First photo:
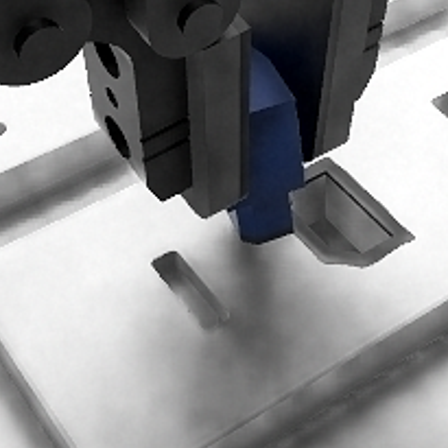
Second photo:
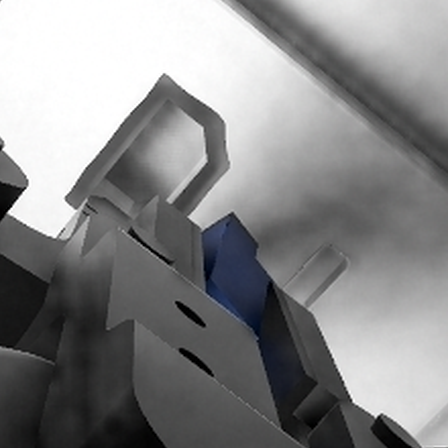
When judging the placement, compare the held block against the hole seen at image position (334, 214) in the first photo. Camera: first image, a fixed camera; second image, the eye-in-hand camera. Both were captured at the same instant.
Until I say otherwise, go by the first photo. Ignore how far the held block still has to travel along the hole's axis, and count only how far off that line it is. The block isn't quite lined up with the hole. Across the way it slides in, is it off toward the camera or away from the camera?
toward

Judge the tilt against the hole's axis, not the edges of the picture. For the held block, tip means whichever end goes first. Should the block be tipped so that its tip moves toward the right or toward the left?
Its tip should move toward the left.

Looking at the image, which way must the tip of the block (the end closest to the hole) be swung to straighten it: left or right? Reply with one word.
left

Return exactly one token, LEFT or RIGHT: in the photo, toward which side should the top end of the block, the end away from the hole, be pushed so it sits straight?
RIGHT

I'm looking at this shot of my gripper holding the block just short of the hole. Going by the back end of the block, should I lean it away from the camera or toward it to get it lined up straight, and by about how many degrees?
Toward the camera, 4°

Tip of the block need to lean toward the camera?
No

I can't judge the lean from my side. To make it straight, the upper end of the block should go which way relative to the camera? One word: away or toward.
toward

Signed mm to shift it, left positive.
-13.1 mm
